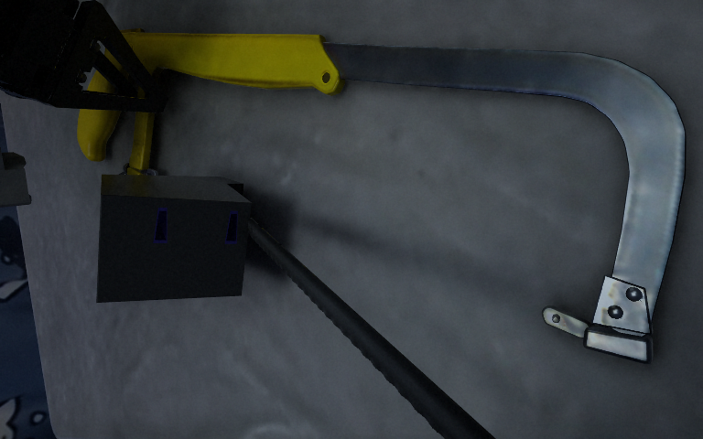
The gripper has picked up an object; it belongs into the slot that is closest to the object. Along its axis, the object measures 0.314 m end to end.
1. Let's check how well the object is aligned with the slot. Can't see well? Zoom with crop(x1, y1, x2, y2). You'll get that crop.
crop(190, 180, 290, 280)
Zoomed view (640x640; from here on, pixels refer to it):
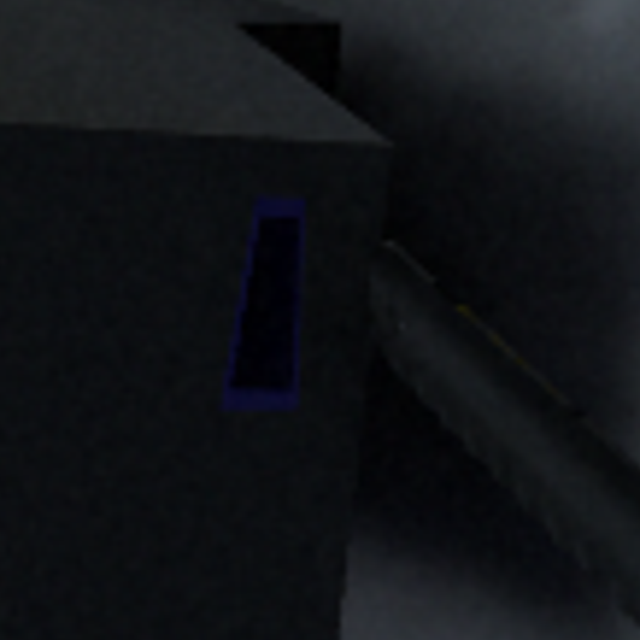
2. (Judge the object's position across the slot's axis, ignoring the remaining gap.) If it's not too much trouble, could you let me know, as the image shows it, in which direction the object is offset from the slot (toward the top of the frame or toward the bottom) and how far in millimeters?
Toward the top of the frame, 1.2 mm
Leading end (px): (374, 288)
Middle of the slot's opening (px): (275, 304)
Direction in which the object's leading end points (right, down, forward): [-0.46, -0.25, 0.85]
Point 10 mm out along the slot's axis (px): (307, 337)
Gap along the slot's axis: 3.3 mm
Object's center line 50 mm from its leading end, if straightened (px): (581, 480)
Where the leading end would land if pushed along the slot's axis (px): (363, 278)
